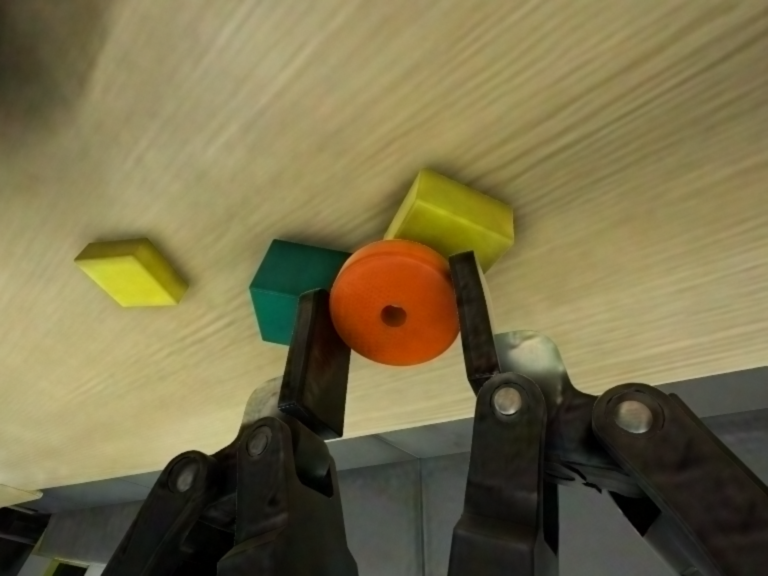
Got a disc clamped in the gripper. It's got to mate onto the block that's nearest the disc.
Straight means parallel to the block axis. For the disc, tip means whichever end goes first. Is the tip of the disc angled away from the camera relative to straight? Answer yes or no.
yes
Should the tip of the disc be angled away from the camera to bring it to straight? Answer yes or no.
no
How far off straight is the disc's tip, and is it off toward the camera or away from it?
19.1°, away from the camera
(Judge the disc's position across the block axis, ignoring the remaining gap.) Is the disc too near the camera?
No
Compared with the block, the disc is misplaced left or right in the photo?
Left
